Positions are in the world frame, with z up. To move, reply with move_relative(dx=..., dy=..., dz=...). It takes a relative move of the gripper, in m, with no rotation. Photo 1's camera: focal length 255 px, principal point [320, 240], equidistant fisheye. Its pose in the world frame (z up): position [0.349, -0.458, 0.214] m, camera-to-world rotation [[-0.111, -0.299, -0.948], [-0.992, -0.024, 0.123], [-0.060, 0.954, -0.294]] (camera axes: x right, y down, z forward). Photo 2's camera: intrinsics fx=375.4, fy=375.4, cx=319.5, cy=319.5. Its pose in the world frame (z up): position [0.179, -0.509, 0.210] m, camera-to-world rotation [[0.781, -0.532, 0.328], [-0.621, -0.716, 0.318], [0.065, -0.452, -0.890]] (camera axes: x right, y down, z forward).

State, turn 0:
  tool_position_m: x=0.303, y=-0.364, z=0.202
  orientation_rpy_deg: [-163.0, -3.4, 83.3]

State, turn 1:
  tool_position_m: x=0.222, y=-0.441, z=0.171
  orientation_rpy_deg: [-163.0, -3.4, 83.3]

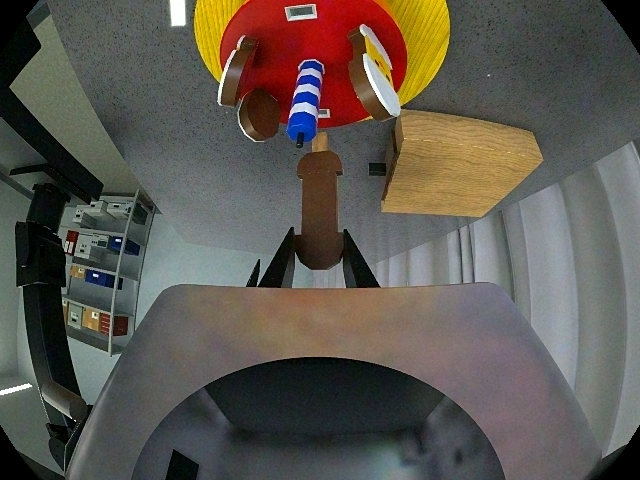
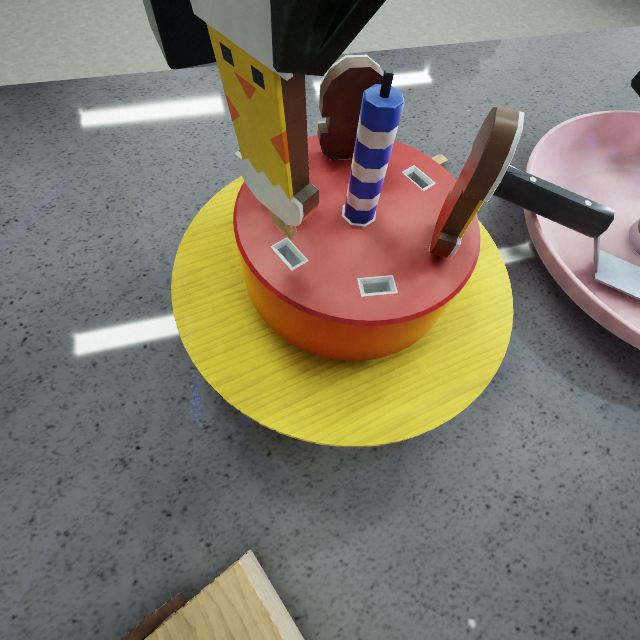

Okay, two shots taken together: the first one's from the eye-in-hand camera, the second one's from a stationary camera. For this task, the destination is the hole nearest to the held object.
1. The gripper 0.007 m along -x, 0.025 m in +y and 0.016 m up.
move_relative(dx=-0.007, dy=0.025, dz=0.016)

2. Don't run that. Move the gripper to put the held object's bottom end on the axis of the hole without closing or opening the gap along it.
move_relative(dx=0.003, dy=0.001, dz=0.000)
